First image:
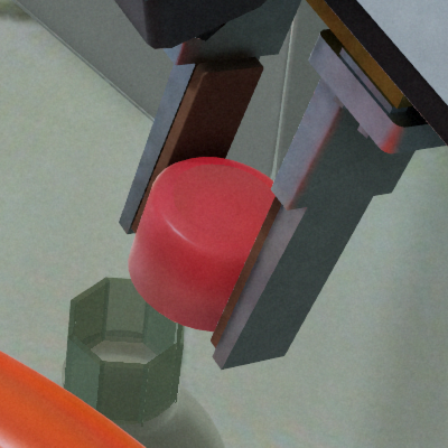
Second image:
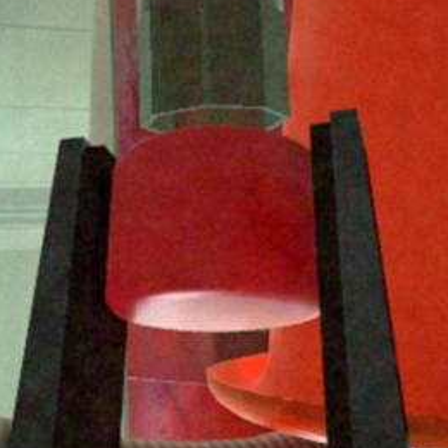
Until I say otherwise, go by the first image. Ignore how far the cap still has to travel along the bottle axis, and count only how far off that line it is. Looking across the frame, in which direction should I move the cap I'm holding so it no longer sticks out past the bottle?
To the left.
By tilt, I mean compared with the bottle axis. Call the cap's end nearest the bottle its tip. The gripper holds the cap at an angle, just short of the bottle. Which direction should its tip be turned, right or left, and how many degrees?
Right, 10 degrees
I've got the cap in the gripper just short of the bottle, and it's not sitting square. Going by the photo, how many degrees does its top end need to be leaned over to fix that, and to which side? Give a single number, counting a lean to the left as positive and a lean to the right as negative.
10°
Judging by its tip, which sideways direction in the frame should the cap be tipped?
Right
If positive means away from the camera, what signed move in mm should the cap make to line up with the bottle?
-4.9 mm
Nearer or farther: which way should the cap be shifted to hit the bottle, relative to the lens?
Nearer
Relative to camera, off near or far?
Far
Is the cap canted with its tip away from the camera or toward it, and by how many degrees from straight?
Tip toward the camera, 6°
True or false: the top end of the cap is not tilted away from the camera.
False
